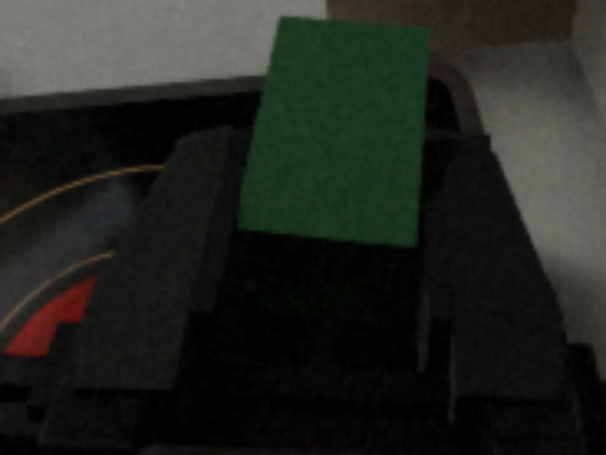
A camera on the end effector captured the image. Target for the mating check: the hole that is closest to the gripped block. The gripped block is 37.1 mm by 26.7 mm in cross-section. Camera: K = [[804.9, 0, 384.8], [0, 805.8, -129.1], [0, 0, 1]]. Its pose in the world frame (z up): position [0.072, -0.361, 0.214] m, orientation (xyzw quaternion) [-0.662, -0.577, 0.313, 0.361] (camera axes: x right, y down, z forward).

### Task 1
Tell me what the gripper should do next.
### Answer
Swing the gripped block's back end 13° away from the viewer, pivoting on its lower end. Turn it 3° clockwise, as seen from its back end. Shift the gripped block 2 mm to the left and 6 mm toward the viewer. Then push it straight in.
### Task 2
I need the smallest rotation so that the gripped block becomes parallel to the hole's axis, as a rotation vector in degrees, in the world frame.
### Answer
[-1, -12, 0]
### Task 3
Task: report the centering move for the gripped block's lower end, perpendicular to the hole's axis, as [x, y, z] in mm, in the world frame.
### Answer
[5.6, -2.4, 0.0]
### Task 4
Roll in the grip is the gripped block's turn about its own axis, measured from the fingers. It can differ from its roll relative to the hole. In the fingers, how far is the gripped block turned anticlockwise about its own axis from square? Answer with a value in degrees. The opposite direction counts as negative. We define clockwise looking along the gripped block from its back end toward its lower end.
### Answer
-4
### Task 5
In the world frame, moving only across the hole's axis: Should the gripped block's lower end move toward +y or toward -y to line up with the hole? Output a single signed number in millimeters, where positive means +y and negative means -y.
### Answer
-2
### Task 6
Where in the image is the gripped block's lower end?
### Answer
(346, 214)
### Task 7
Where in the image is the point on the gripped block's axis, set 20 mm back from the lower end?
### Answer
(343, 169)
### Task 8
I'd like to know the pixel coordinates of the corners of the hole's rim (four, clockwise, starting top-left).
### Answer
(286, 159), (427, 177), (403, 384), (228, 357)
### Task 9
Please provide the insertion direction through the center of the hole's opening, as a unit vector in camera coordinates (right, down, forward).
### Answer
[0.00, 0.84, 0.54]
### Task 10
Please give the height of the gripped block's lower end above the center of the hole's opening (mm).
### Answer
5 mm
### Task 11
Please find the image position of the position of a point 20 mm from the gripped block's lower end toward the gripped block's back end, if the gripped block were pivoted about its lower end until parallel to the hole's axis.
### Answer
(344, 147)
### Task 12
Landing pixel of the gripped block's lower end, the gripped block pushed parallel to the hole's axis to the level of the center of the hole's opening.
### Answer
(347, 230)
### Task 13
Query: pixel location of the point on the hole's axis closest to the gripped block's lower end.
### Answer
(336, 243)
